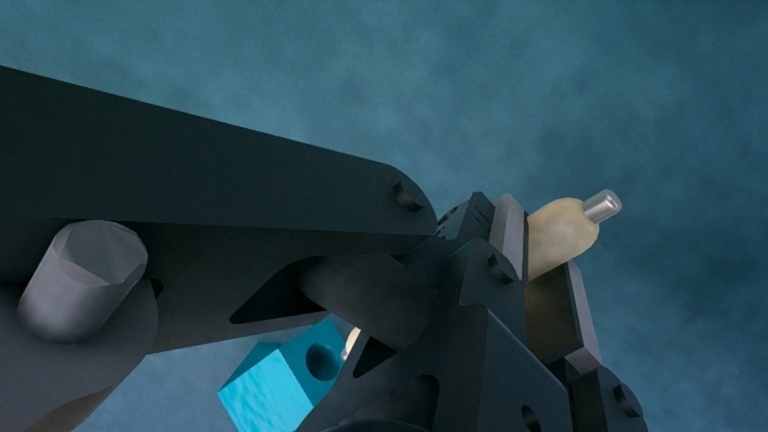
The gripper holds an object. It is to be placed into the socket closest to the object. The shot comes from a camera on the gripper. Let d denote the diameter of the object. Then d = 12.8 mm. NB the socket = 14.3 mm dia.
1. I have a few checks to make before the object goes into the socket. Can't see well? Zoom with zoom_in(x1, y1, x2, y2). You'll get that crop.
zoom_in(260, 312, 380, 432)
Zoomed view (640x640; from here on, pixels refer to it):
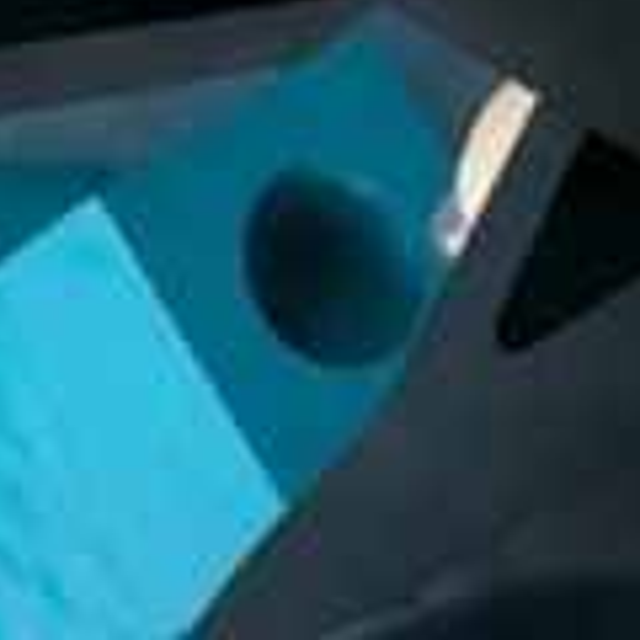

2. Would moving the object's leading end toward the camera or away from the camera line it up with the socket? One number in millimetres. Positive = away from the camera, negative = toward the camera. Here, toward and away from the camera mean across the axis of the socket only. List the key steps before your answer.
Leading end at x=449, y=239, socket at x=336, y=262
Gap along the axis ≈ 15.3 mm
Pushed straight in, it lands at x=323, y=314
Its miss has a component of 35.1 px toward the camera
Scale that way ≈ 12.51 px/mm
Offset = 35.1 / 12.51 = 2.8 mm
Final answer: 2.8

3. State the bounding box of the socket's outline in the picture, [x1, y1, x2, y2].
[243, 159, 425, 370]

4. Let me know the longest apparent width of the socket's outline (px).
216 px

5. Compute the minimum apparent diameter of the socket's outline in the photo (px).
176 px

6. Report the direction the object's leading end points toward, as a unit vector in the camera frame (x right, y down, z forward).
[-0.61, 0.52, 0.60]

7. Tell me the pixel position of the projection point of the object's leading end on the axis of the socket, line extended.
x=460, y=185
